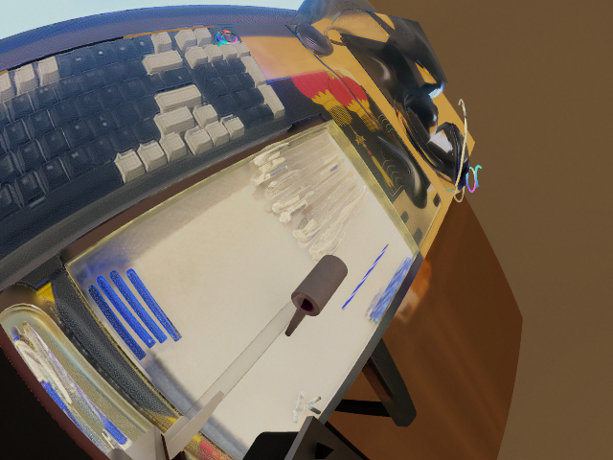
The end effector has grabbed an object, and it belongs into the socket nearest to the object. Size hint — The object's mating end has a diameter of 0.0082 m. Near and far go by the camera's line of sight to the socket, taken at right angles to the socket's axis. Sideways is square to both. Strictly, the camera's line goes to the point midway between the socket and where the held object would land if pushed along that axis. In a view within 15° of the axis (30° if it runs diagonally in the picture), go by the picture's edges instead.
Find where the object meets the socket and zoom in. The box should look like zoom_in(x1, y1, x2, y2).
zoom_in(250, 250, 350, 350)
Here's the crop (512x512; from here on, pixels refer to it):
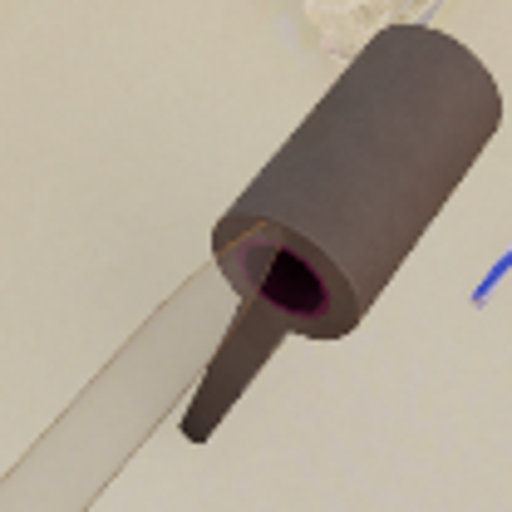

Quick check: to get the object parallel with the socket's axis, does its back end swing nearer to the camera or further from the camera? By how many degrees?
4° further

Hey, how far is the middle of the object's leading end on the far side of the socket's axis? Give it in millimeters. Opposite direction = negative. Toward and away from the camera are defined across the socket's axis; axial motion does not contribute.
-10
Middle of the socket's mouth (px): [283, 279]
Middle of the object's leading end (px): [271, 232]
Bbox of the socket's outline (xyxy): [244, 244, 323, 312]
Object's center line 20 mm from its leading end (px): [179, 340]
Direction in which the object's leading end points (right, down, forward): [0.51, -0.47, 0.72]
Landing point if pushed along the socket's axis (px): [279, 222]
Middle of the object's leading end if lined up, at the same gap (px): [275, 289]
